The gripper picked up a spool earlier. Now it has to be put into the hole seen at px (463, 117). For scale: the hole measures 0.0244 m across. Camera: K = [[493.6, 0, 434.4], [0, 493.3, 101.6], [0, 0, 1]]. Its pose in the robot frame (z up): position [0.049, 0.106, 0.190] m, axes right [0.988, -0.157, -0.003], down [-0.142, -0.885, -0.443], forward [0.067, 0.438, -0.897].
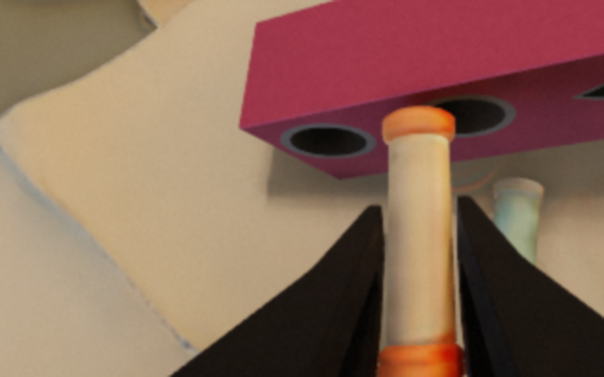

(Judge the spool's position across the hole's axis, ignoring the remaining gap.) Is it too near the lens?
Yes

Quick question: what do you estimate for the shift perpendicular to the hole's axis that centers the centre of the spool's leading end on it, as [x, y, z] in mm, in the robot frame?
[12.4, -1.7, -16.3]

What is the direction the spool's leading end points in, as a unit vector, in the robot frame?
[0.13, 0.99, 0.03]

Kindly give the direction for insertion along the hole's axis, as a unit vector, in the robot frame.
[0.14, 0.99, 0.00]

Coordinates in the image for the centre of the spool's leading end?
[418, 118]

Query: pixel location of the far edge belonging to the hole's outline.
[462, 134]

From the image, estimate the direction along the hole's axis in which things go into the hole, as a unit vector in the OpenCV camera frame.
[-0.02, -0.90, 0.44]

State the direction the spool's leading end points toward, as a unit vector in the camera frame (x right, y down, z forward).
[-0.03, -0.91, 0.42]

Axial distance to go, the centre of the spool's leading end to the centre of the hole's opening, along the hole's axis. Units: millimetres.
7.4 mm

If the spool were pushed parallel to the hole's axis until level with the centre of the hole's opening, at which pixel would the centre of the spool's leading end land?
[418, 92]

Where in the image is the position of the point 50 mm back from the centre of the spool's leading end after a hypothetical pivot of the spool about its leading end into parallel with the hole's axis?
[420, 336]
